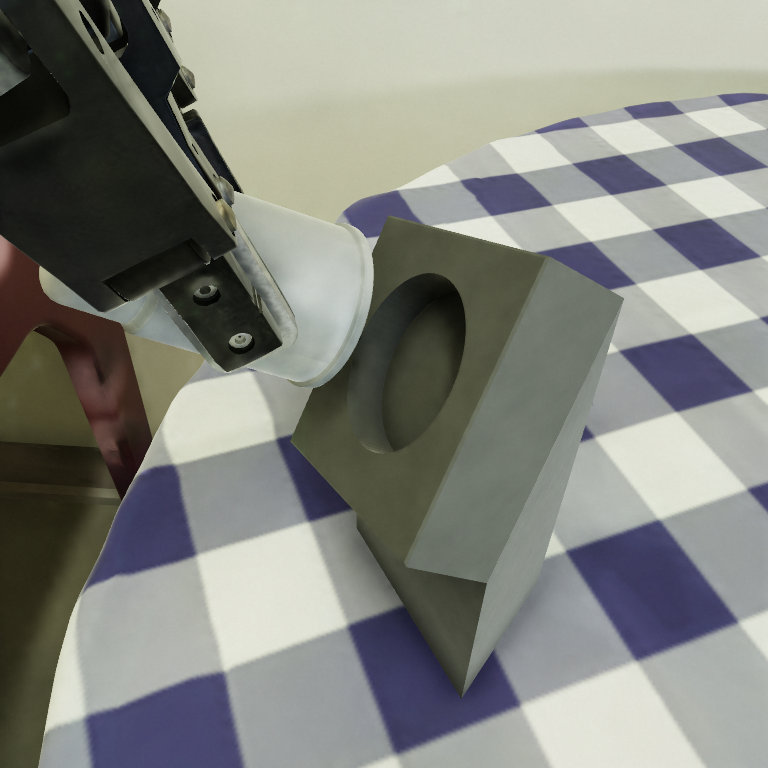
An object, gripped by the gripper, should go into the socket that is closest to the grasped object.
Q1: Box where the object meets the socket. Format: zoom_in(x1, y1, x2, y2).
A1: zoom_in(170, 140, 620, 590)
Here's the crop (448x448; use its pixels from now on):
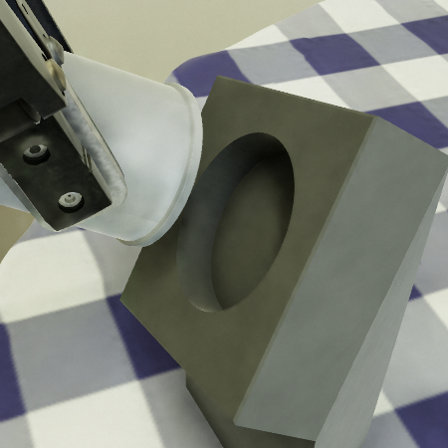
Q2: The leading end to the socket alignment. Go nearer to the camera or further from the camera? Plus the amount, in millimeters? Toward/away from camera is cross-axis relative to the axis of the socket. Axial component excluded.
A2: 20.3 mm nearer
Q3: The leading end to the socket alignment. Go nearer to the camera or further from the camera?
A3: Nearer
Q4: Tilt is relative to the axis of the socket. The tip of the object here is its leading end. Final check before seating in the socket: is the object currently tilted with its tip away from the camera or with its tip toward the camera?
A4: It is tilted with its tip 3° away from the camera.
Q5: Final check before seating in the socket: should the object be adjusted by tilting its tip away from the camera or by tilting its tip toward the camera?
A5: It should be adjusted by tilting its tip 3° toward the camera.
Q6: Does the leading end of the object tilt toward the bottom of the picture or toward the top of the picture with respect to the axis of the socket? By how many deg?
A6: 4° up
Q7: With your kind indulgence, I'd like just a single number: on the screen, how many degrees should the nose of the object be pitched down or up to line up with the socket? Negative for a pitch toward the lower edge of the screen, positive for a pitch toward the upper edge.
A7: -4°
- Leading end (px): [154, 165]
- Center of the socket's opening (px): [230, 220]
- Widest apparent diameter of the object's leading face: 168 px
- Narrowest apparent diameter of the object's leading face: 81 px
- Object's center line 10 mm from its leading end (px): [121, 155]
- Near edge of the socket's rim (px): [282, 243]
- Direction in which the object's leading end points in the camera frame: [0.80, 0.20, 0.57]
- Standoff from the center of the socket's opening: 16.1 mm
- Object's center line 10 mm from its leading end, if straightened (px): [122, 152]
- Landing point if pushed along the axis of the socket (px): [201, 185]
